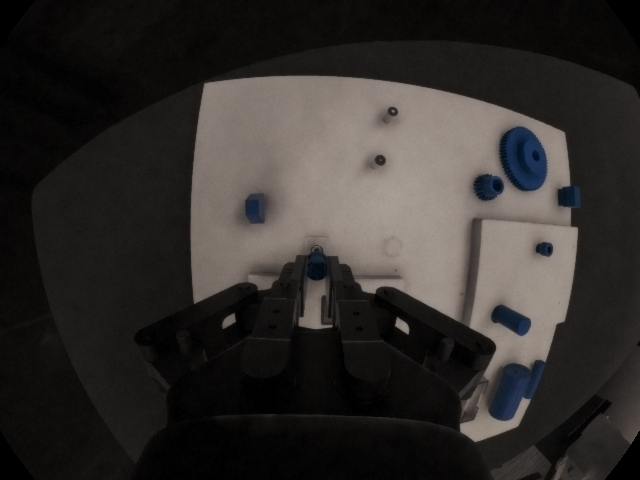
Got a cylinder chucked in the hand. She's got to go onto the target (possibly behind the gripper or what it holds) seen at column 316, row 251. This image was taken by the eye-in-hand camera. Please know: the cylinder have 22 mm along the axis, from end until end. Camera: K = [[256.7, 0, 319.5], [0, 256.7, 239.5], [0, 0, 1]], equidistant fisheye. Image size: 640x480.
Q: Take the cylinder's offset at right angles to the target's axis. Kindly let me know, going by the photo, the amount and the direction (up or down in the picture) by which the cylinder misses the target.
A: Down, 5.7 mm
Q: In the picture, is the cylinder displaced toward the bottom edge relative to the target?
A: Yes
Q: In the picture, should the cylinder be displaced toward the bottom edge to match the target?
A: No
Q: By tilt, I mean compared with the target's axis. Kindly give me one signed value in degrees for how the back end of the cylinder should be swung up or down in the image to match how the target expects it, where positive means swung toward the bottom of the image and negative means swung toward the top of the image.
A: -14.3°
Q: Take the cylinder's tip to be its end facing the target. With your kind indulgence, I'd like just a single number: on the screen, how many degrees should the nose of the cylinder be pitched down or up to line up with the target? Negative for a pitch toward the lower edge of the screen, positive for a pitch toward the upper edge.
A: -14.3°
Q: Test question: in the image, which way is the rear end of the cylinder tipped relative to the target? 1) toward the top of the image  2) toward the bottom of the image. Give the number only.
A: 2
